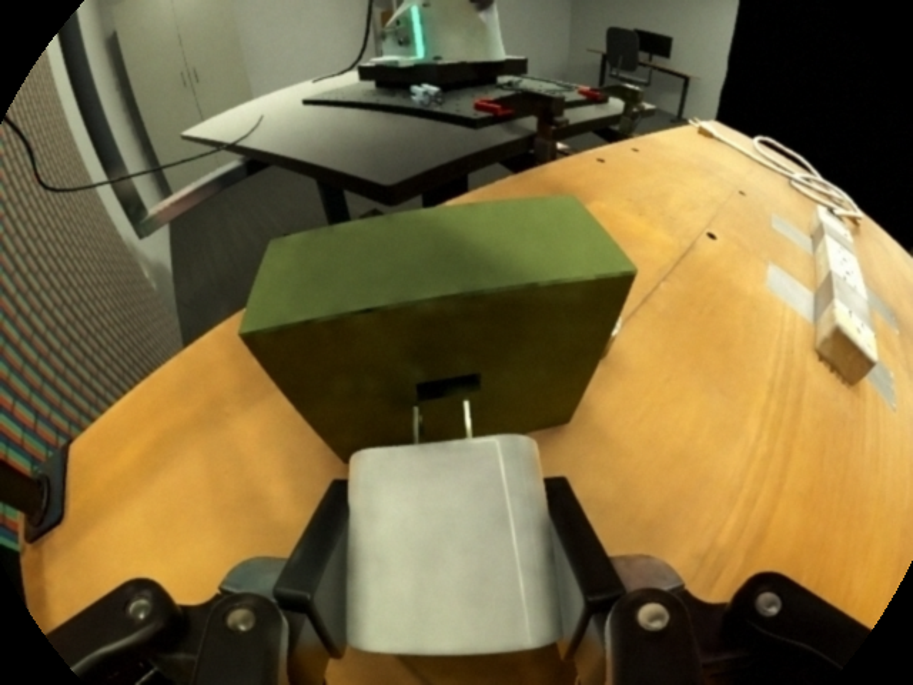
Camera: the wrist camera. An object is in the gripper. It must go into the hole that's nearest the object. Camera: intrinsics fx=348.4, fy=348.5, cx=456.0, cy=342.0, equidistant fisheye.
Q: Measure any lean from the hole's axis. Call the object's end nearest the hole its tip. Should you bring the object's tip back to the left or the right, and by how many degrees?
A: The left, 7°

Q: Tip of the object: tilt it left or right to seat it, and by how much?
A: Left by 7°

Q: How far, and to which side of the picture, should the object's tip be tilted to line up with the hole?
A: 7° to the left

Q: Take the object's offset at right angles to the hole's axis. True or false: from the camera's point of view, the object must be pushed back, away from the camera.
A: False

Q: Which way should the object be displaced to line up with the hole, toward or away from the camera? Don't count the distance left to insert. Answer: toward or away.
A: toward

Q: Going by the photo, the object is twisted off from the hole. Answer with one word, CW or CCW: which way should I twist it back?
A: CW

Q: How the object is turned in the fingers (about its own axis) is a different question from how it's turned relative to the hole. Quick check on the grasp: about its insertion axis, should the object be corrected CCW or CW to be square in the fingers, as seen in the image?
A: CW

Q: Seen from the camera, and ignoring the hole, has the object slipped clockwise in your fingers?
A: No

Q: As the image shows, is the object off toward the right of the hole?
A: No

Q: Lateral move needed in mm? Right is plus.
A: 2.1 mm
